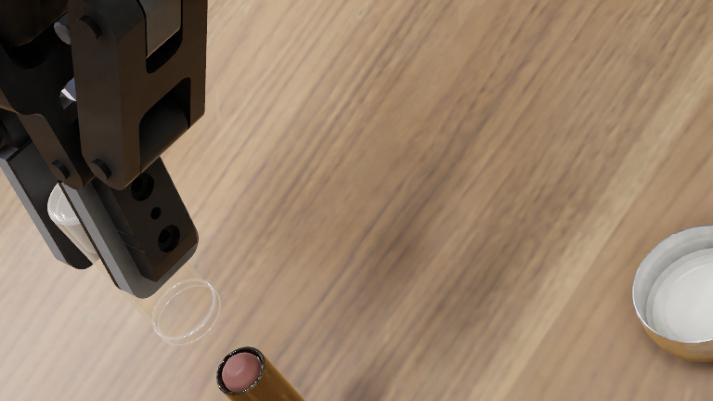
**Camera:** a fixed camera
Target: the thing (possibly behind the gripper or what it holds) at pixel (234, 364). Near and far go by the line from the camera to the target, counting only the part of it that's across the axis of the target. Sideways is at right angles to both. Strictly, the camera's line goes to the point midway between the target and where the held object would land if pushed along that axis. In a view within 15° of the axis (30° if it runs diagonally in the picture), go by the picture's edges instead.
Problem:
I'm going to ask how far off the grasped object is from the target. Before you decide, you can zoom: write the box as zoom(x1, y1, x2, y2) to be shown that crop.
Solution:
zoom(120, 211, 310, 401)
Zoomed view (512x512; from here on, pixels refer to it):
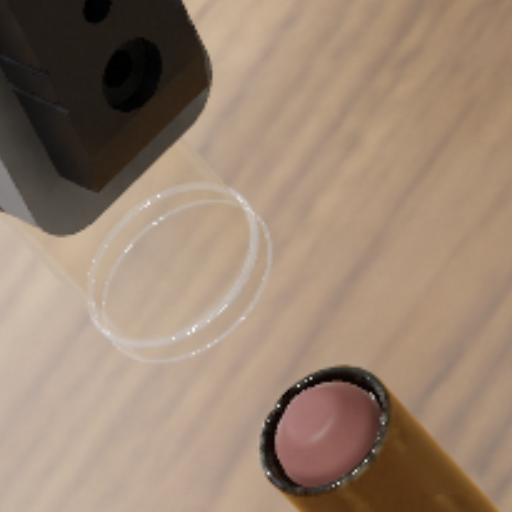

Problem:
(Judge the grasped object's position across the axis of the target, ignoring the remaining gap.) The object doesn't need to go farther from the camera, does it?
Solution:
Yes, it does.

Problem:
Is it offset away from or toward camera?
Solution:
Toward
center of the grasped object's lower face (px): (187, 281)
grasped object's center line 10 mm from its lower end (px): (135, 223)
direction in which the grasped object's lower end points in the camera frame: [0.41, 0.58, 0.70]
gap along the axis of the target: 32.1 mm
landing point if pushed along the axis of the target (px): (346, 448)
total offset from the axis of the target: 7.0 mm
